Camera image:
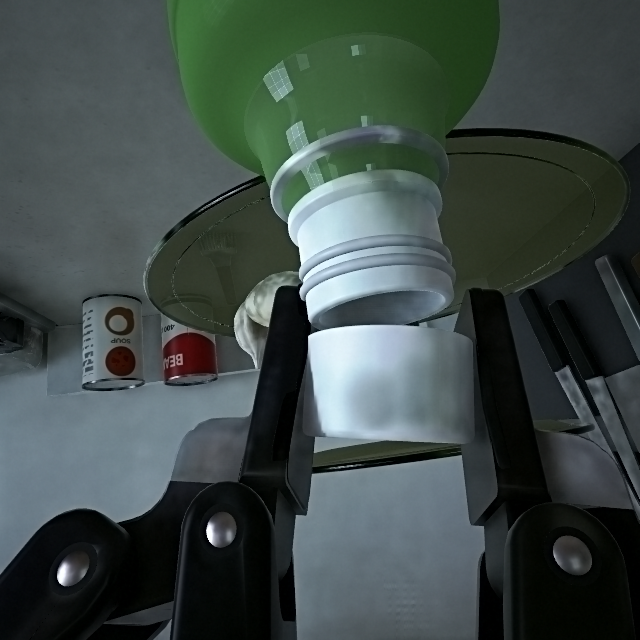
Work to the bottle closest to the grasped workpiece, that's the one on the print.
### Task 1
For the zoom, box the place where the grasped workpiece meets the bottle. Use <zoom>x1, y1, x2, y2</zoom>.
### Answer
<zoom>210, 150, 520, 460</zoom>
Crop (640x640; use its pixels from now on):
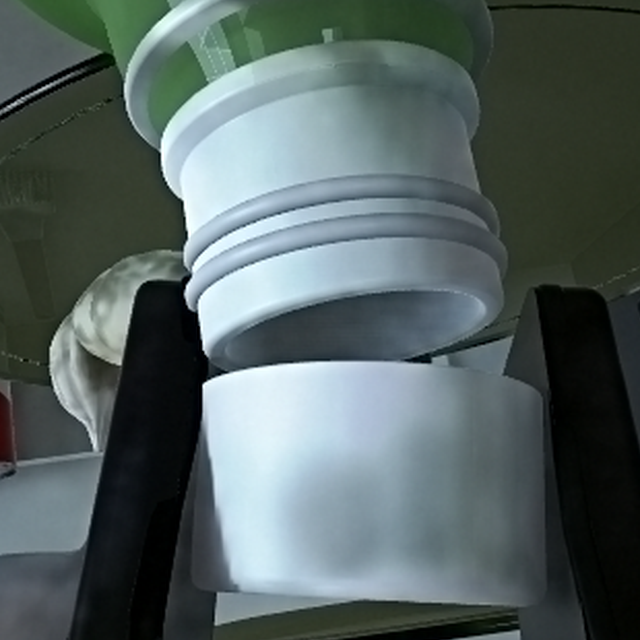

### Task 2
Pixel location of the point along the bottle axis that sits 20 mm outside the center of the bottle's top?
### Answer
(397, 575)

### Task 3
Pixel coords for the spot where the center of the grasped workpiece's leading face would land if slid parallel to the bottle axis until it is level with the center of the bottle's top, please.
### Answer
(355, 350)

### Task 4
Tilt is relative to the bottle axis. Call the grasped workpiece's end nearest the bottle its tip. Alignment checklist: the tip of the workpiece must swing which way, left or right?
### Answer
left

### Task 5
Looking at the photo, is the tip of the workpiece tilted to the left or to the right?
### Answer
To the right.

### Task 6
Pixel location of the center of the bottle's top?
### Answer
(353, 338)

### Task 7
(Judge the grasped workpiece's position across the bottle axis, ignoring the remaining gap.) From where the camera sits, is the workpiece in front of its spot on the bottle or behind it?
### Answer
behind

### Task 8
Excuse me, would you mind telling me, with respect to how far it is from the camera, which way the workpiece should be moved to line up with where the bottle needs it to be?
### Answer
Nearer the camera

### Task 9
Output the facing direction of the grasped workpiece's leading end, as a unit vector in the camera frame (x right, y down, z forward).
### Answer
[0.05, -0.97, 0.25]

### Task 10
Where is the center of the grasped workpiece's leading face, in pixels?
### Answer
(364, 400)

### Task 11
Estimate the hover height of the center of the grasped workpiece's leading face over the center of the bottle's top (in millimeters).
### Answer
4.6 mm

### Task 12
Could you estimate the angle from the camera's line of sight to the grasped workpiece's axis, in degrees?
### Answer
79°

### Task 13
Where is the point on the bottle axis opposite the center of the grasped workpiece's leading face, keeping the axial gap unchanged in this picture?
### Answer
(362, 390)
